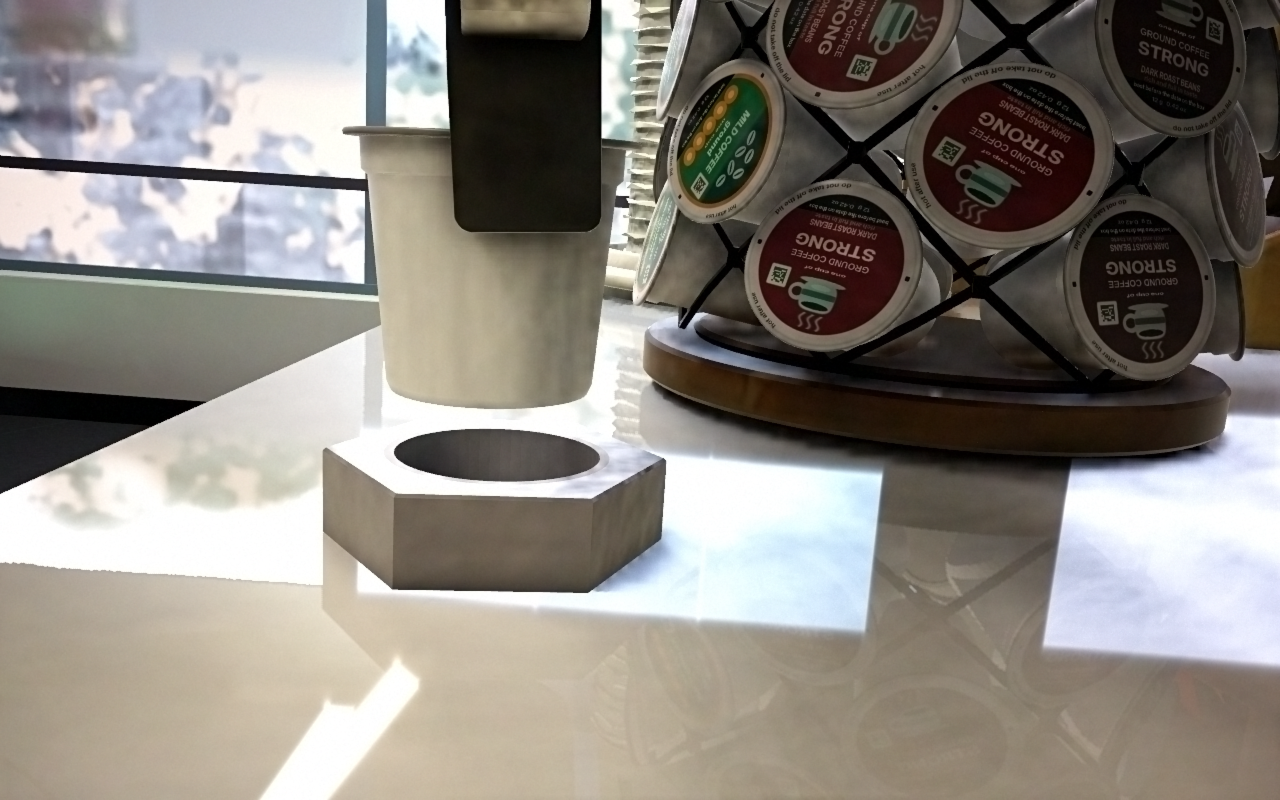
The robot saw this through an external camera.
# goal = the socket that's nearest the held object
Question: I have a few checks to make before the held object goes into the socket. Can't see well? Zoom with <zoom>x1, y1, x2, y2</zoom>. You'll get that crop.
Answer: <zoom>250, 140, 700, 590</zoom>
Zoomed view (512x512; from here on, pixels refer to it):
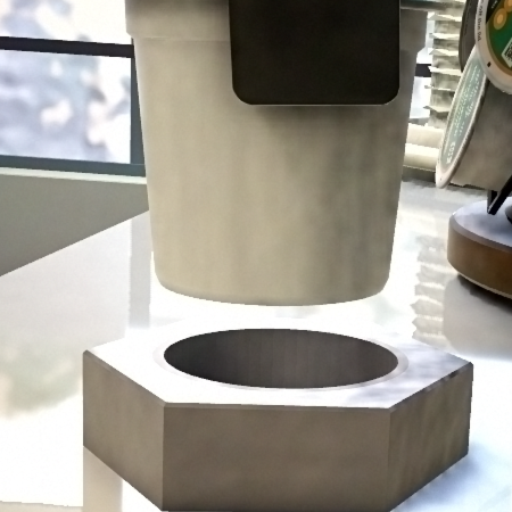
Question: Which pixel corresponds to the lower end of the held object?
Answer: [273, 284]
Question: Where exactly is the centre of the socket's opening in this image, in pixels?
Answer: [282, 355]
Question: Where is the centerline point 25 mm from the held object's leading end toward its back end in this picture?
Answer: [276, 125]
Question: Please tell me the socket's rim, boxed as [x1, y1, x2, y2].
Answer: [163, 328, 397, 388]
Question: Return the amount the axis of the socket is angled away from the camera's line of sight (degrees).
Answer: 75°
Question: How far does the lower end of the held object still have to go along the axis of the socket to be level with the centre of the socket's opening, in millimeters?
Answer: 14.7 mm
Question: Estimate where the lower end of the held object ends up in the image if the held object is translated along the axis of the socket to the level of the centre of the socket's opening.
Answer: [270, 373]
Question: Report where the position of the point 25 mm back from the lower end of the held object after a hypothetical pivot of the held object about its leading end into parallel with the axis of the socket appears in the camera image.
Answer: [278, 125]
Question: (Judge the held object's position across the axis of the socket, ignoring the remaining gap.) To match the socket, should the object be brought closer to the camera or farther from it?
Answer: Farther
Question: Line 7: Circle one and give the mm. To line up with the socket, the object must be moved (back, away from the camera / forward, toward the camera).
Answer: Back, away from the camera, 11.4 mm
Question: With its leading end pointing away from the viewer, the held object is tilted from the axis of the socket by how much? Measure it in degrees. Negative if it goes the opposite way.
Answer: 0
